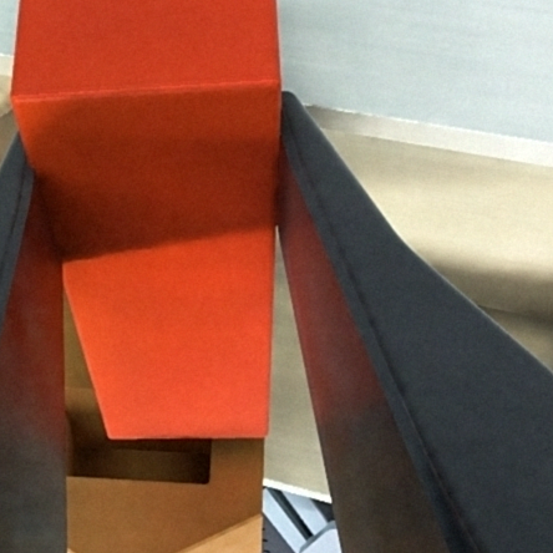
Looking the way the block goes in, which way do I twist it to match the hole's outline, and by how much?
Clockwise, 4°
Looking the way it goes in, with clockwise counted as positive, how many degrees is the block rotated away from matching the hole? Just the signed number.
-4
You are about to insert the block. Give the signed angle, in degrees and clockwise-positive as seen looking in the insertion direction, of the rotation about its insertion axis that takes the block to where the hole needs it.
+4°
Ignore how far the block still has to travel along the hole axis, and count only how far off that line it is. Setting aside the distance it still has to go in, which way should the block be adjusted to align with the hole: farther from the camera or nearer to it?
Nearer
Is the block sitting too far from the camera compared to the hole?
Yes
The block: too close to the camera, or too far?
Too far
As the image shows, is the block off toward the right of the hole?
Yes
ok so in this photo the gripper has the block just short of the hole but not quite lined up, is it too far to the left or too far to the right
too far to the right
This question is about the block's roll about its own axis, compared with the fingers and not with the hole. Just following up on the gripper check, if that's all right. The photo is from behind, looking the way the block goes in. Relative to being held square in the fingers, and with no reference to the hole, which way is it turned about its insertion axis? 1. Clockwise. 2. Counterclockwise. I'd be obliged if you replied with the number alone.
1
